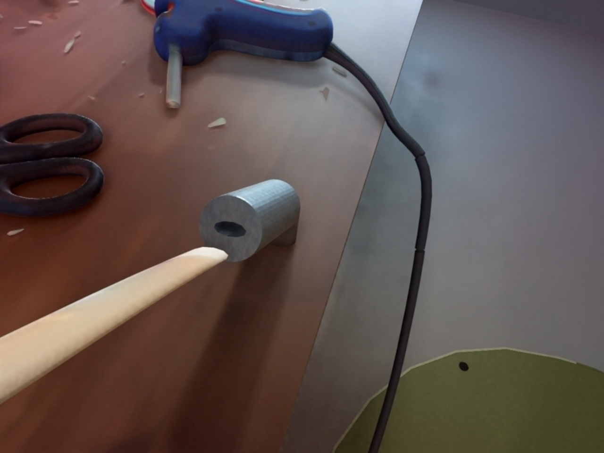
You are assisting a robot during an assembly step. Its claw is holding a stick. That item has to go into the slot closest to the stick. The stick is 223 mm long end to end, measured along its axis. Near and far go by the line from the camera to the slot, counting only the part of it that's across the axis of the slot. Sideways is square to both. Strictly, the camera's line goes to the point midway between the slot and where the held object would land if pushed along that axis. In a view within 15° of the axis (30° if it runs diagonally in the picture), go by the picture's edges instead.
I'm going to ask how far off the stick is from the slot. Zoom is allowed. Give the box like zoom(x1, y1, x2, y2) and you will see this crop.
zoom(160, 170, 350, 360)
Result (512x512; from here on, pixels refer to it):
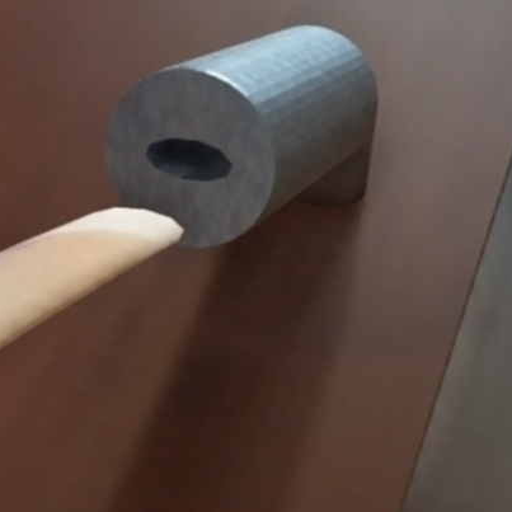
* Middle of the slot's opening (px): (188, 159)
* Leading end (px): (139, 225)
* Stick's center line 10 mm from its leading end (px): (92, 247)
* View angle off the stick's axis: 27°
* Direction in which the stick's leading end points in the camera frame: [0.22, -0.14, 0.96]
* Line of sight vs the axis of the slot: 27°
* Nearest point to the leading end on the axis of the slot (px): (122, 193)
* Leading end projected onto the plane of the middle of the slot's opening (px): (203, 187)
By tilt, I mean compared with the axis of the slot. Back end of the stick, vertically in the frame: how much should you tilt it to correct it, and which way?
3°, down
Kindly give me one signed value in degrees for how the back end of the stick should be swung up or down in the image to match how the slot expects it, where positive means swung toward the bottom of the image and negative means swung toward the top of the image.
+3°
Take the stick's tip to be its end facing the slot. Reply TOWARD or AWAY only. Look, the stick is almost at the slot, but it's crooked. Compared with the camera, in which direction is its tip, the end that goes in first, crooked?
AWAY
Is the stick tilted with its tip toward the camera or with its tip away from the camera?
It's tilted 3° with its tip away from the camera.
